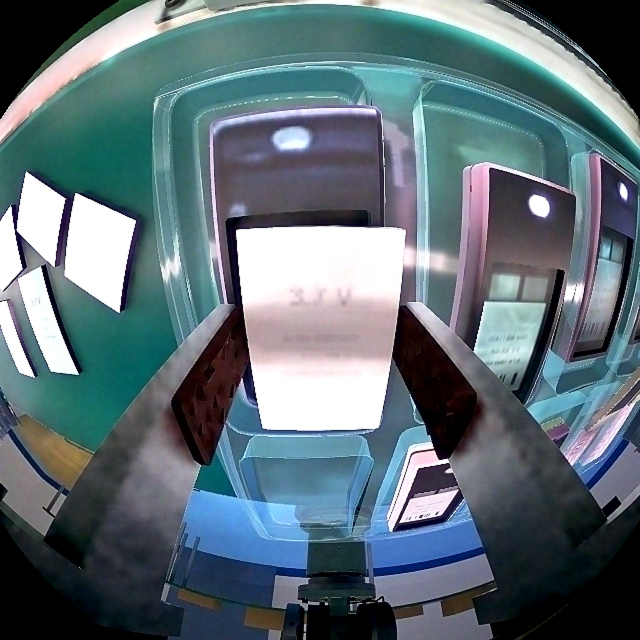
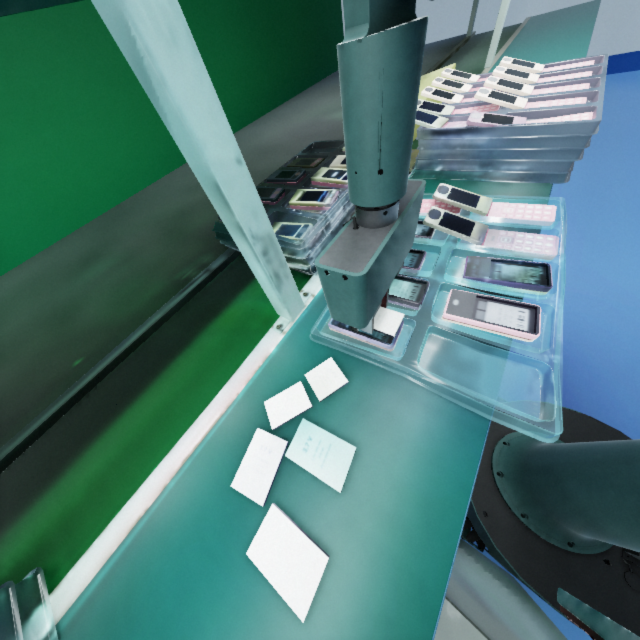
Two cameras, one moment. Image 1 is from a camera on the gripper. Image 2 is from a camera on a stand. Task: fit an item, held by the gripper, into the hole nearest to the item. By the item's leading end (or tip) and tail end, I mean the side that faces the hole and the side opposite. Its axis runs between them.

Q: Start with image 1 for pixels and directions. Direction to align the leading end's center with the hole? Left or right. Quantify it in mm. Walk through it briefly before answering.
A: Leading end at (320, 342), hole at (301, 321)
Gap along the axis ≈ 8.7 mm
Pushed straight in, it lands at (321, 329)
Its miss has a component of 20.5 px right
Scale that way ≈ 3.09 px/mm
Offset = 20.5 / 3.09 = 6.6 mm
Final answer: left, 6.6 mm
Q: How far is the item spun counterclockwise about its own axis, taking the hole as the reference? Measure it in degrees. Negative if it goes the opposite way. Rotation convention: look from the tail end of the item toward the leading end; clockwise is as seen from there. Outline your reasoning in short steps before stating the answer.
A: Across its leading end, its midline runs from (251, 342) to (389, 341)
Matched to the hole, that would run from (252, 344) to (389, 339)
So it's rolled about 2° clockwise
Final answer: -2
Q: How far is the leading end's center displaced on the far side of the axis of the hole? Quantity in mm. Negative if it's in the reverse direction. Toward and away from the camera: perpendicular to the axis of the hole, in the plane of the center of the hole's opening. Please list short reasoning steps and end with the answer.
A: Image 1: leading end at (320, 342), hole at (301, 321)
Image 2: leading end at (377, 318), hole at (373, 324)
Let g be the gap along the axis, d the offset away from image 1's camera, and s the offset to the right in image 1
s ≈ 6.6 mm
In image 1 it looks 4.9 mm out along the axis: 0.41 g + 0.91 d - 0.09 s = 4.9
In image 2 it looks 8.4 mm out along the axis: 0.54 g - 0.46 d + 0.71 s = 8.4
Solving: g = 8.7 mm, d = 2.1 mm
Final answer: 2.1
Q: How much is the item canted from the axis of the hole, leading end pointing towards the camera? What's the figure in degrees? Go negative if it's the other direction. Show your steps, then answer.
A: If it were straight, the item would be seen about 28° from end-on
It's seen about 29° from end-on
Its tail end leans 29 - 28 = 1° farther from the camera, so its leading end points closer to the camera
Final answer: 1
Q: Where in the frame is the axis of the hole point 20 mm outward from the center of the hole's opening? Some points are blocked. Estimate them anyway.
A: (294, 352)
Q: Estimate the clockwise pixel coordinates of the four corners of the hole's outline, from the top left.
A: (224, 217), (372, 208), (364, 401), (253, 401)
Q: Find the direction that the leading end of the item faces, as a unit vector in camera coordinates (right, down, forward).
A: [-0.01, -0.41, 0.91]
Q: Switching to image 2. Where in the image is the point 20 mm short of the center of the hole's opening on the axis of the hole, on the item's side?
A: (373, 317)
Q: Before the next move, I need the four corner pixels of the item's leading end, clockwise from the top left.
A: (362, 302), (404, 315), (393, 338), (350, 321)
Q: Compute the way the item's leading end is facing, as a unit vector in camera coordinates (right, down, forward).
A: [0.20, 0.58, 0.79]
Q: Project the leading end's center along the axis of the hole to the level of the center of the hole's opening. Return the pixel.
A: (377, 322)
